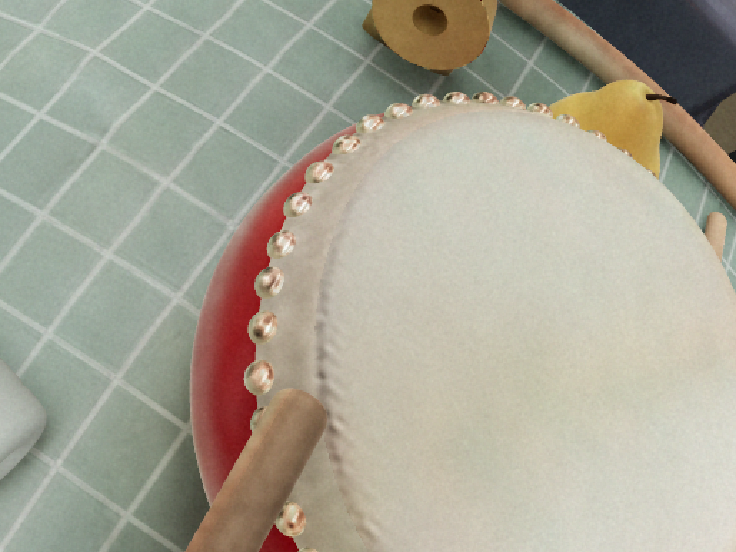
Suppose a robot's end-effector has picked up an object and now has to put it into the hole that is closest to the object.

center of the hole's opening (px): x=430, y=20
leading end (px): x=306, y=399
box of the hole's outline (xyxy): [412, 4, 447, 35]
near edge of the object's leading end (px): x=311, y=390
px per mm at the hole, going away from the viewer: 1.7
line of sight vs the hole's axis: 25 degrees
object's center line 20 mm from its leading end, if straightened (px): x=277, y=463
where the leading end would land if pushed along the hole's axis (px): x=462, y=23
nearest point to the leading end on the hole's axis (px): x=250, y=385

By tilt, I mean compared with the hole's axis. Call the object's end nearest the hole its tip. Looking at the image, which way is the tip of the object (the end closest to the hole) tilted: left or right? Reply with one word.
right

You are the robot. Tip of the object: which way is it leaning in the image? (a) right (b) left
a

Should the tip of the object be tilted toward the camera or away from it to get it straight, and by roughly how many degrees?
Away from the camera, 9°

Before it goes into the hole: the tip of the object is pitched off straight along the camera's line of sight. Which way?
Toward the lens

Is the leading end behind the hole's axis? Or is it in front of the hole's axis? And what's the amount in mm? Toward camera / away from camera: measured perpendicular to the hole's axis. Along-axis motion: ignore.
6.3 mm in front

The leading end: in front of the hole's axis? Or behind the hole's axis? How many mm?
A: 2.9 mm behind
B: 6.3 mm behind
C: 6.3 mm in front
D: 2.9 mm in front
C
